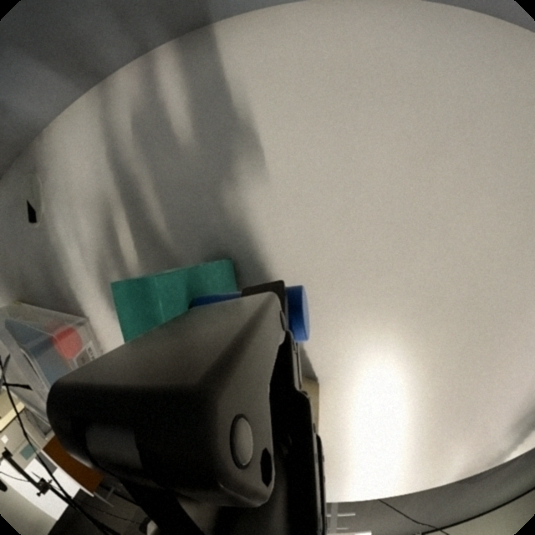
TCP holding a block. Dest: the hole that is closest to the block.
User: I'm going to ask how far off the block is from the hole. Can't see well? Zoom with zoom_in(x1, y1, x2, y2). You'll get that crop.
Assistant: zoom_in(160, 200, 370, 410)
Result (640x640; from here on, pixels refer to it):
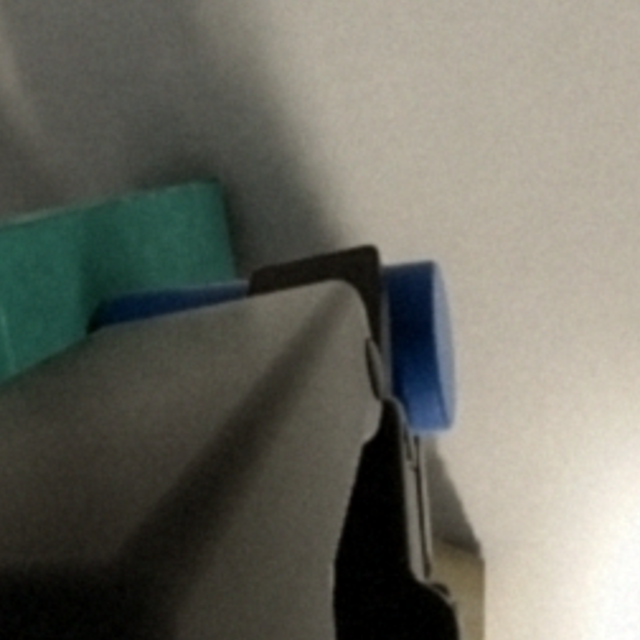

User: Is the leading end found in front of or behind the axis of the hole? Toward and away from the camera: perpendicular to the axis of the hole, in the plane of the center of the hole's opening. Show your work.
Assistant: Leading end at (131, 369), hole at (125, 370)
Gap along the axis ≈ 2.6 mm
Pushed straight in, it lands at (119, 369)
Its miss has a component of 5.5 px toward the viewer
Scale that way ≈ 2.55 px/mm
Offset = 5.5 / 2.55 = 2.2 mm
Answer: in front

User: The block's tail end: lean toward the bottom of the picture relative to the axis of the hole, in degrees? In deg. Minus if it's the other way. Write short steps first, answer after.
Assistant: Leading end at (131, 369)
50 mm back along its center line: (388, 350)
If it were straight, that would be at (388, 350)
The difference has a component of 0.1 px toward the bottom of the picture
At about 5.79 px/mm, that's 0.1 / 5.79 = 0.0 mm
Its tail end leans asin(0.0 / 50) = 0° that way
Answer: 0

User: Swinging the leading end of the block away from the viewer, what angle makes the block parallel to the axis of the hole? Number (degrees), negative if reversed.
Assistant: 0

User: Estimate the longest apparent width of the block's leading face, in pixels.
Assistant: 153 px

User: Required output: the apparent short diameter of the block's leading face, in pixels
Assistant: 75 px

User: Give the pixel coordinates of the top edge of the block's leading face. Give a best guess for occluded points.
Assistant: (127, 293)

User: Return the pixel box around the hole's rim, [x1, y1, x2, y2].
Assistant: [83, 292, 161, 447]

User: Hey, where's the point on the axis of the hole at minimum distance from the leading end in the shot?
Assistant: (137, 369)
